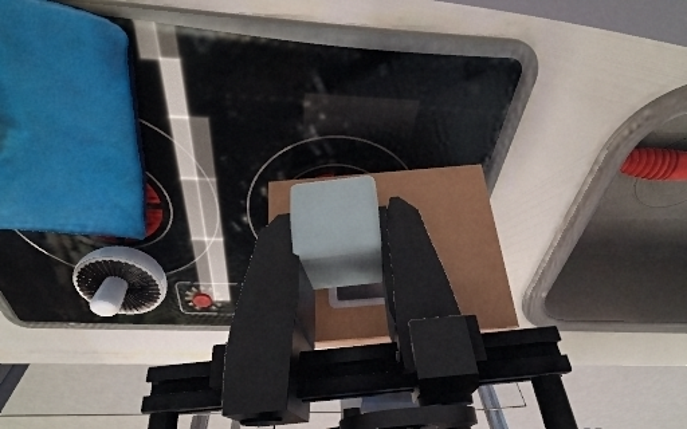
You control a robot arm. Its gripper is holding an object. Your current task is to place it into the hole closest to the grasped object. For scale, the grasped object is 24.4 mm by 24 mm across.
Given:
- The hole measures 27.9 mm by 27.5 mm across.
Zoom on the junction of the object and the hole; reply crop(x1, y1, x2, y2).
crop(220, 130, 470, 380)
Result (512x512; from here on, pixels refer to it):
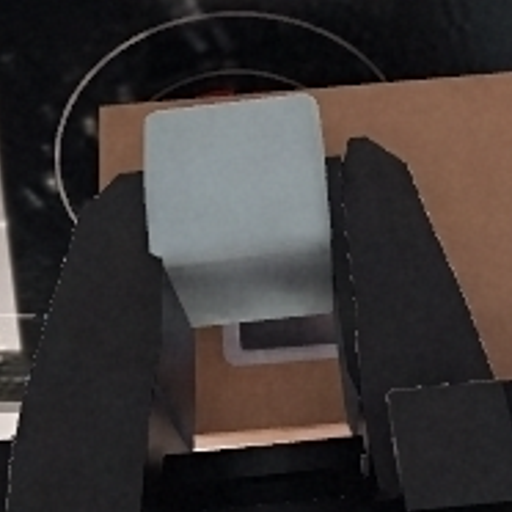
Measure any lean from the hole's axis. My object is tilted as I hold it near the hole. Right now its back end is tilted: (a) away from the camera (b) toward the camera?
a
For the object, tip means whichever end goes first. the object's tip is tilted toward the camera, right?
yes
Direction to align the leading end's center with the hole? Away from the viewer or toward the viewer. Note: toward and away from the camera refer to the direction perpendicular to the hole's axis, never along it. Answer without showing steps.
Away
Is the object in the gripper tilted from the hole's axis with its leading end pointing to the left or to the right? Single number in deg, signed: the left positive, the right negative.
-4
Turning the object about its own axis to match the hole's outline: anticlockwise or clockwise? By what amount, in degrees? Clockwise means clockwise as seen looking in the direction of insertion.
0 degrees
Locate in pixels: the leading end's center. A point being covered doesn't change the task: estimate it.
(252, 250)
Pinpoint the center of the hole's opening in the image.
(306, 272)
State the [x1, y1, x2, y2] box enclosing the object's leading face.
[174, 176, 339, 331]
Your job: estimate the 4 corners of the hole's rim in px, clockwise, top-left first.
(228, 209), (371, 197), (391, 339), (237, 351)
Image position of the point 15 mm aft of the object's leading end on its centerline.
(241, 205)
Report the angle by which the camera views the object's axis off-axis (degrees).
26 degrees
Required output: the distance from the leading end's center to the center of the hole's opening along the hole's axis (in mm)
27.2 mm
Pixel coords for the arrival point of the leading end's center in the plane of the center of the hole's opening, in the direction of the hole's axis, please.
(258, 294)
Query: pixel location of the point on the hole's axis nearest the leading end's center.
(310, 224)
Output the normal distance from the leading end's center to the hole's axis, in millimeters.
10.1 mm
